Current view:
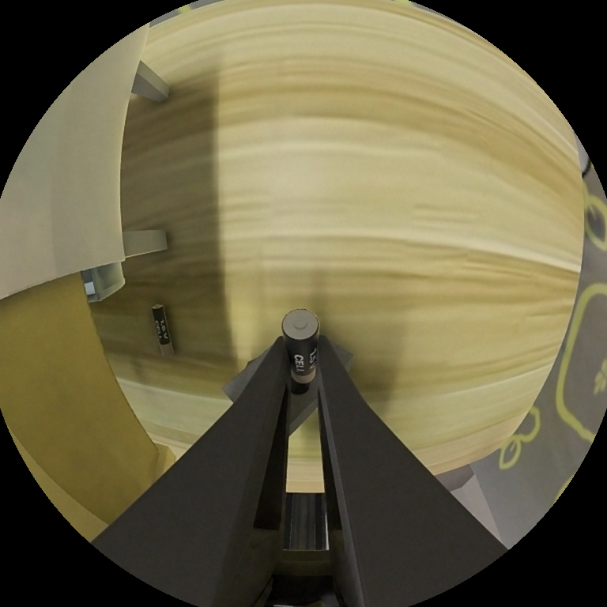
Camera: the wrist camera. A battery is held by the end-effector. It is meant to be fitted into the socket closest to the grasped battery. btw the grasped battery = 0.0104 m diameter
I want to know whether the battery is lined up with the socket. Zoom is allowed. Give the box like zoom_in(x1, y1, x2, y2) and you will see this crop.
zoom_in(230, 300, 380, 450)
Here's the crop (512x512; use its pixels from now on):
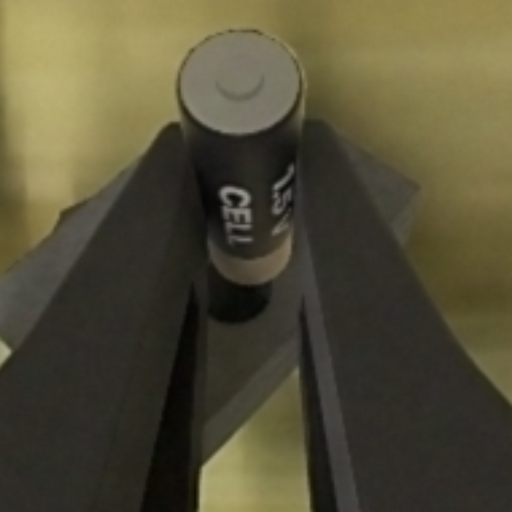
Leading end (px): (250, 247)
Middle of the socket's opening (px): (233, 288)
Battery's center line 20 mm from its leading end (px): (246, 191)
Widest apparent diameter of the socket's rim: 78 px
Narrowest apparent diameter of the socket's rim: 69 px
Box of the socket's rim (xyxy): [195, 254, 272, 324]
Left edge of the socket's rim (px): (195, 294)
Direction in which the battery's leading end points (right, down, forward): [0.02, 0.58, 0.82]
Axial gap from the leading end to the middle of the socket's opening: 20 mm
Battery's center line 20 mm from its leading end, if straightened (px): (239, 161)
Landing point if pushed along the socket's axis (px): (258, 308)
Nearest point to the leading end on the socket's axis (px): (221, 225)
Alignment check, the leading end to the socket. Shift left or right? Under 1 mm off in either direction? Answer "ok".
Left
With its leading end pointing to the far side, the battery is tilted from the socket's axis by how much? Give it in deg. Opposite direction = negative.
11
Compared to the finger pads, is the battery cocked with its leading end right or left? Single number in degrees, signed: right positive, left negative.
-1
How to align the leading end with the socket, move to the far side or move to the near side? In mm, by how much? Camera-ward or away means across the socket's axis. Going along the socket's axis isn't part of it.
Far side, 4 mm
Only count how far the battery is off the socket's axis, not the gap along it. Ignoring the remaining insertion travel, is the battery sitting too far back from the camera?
No.
